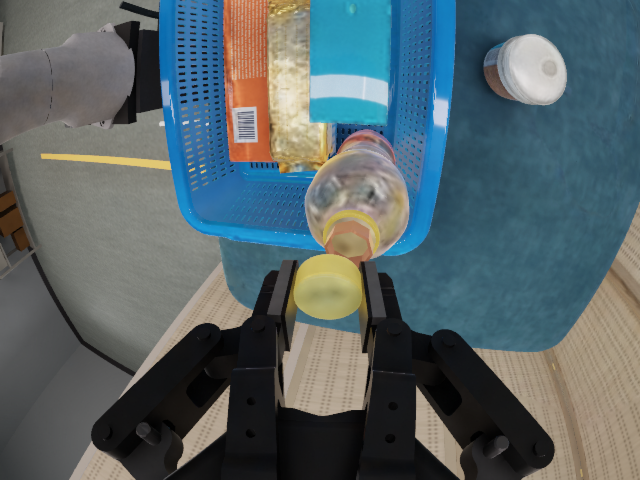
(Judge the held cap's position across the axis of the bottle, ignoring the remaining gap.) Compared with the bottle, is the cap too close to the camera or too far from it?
Too far
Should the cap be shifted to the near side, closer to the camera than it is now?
Yes
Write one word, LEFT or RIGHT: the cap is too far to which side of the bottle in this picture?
LEFT
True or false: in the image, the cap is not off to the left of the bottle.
False
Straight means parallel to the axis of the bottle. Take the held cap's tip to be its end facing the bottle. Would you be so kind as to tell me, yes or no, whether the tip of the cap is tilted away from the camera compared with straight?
No
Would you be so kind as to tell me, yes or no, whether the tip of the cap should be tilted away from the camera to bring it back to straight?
Yes
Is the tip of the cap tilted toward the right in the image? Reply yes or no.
no
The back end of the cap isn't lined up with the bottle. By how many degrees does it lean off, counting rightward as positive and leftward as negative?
+8°
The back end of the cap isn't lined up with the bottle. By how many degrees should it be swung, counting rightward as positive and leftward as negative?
-8°
